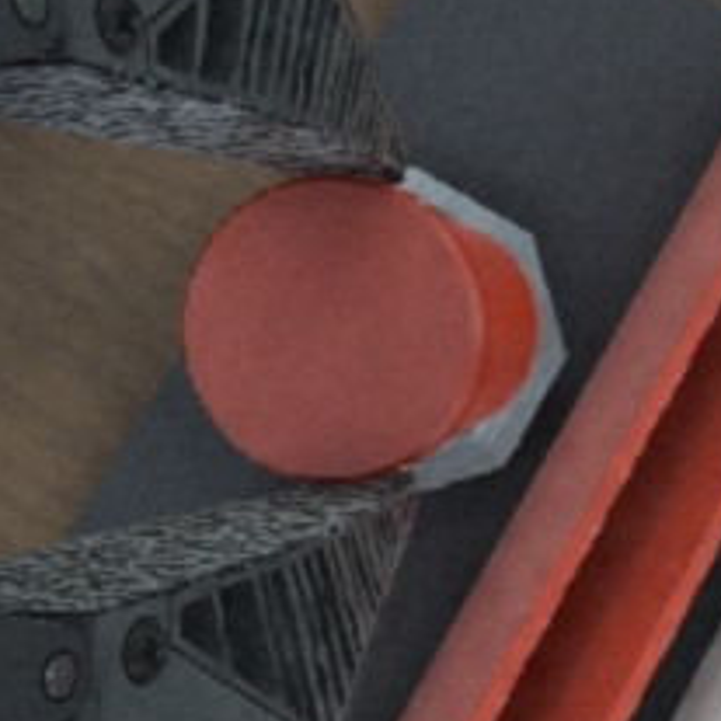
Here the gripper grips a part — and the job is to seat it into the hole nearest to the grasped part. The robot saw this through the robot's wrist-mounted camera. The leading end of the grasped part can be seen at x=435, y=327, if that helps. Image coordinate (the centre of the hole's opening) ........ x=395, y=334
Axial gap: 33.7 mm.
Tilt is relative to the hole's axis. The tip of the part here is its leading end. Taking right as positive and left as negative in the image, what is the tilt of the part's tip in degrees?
28°
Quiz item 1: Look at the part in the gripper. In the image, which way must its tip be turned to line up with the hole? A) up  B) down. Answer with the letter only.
B
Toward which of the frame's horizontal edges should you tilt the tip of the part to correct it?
Toward the bottom edge
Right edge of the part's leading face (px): x=539, y=329
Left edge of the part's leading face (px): x=331, y=324
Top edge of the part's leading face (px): x=433, y=220
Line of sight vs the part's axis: 23°
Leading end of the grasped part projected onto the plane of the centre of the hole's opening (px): x=414, y=333
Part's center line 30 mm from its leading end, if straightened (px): x=459, y=320
